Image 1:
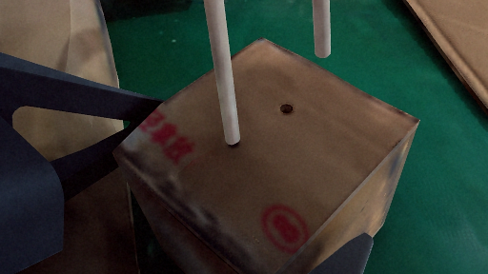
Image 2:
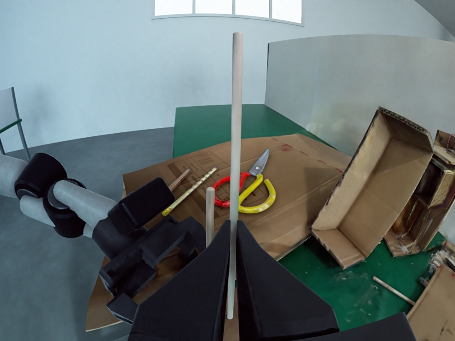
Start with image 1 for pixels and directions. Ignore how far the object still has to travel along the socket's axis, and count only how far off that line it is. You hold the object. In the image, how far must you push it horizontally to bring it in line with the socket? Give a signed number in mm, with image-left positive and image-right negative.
+10.0 mm

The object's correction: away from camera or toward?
Toward the camera.

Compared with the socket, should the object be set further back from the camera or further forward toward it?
Further forward

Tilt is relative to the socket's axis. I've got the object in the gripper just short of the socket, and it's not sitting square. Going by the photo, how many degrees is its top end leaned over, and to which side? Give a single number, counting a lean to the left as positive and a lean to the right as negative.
8°

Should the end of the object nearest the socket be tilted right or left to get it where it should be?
left

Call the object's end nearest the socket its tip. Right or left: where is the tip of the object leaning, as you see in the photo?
right
